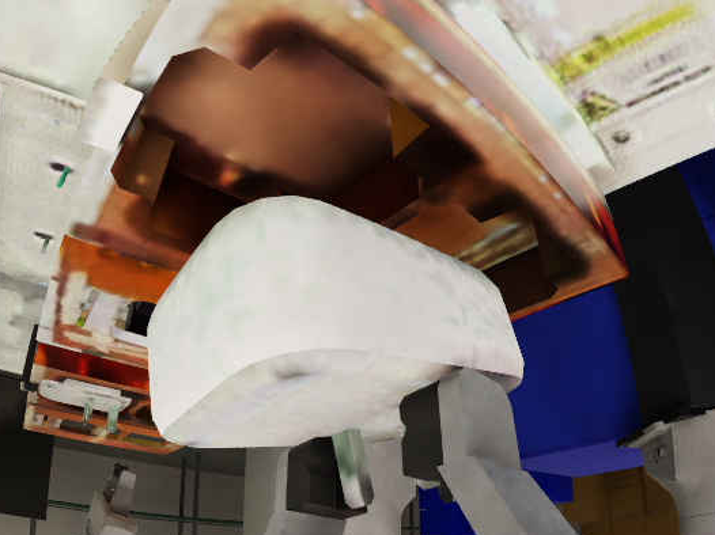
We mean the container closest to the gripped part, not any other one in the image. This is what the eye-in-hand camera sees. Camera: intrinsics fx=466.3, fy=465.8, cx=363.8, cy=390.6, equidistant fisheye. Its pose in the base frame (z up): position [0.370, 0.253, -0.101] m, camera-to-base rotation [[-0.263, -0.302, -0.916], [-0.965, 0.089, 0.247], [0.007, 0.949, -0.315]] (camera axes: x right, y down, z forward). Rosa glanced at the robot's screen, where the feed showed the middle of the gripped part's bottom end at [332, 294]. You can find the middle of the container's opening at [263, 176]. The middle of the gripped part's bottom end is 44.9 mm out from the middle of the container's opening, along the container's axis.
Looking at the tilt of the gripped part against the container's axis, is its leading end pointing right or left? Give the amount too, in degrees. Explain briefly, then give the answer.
Leading end at [332, 294]
50 mm back along its center line: [378, 505]
If it were straight, that would be at [329, 510]
The difference has a component of 49.1 px right
At about 4.78 px/mm, that's 49.1 / 4.78 = 10.3 mm
Its rear end leans asin(10.3 / 50) = 12° that way, so its leading end points left
=> left, 12°
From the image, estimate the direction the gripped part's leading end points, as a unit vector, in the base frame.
[0.09, 0.19, -0.98]
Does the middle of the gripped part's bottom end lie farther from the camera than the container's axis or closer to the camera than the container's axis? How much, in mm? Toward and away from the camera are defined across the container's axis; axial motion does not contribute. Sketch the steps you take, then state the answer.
Leading end at [332, 294], container at [263, 176]
Gap along the axis ≈ 44.9 mm
Pushed straight in, it lands at [336, 162]
Its miss has a component of 19.6 px closer to the camera
Scale that way ≈ 2.34 px/mm
Offset = 19.6 / 2.34 = 8.4 mm
=> closer, 8.4 mm
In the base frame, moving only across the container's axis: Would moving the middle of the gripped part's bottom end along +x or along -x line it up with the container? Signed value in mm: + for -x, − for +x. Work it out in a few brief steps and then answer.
Move right ≈ -21.2 mm, along [-0.44, -0.90, 0.00]
Move farther from the camera ≈ 8.3 mm, along [-0.90, 0.44, 0.00]
x: -21.2 × -0.44 + 8.3 × -0.9 = 1.9 mm
=> -1.9
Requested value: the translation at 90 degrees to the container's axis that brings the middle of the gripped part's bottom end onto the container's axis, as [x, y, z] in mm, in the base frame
[1.7, 22.7, 0.0]
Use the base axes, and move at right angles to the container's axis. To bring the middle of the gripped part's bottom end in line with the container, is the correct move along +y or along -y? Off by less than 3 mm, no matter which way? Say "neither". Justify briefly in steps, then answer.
Move right ≈ -21.2 mm, along [-0.44, -0.90, 0.00]
Move farther from the camera ≈ 8.3 mm, along [-0.90, 0.44, 0.00]
y: -21.2 × -0.9 + 8.3 × 0.44 = 22.7 mm
=> +y
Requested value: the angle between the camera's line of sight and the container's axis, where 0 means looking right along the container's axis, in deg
46°
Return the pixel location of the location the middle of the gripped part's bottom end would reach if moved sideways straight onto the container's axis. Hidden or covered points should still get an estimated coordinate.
[244, 305]
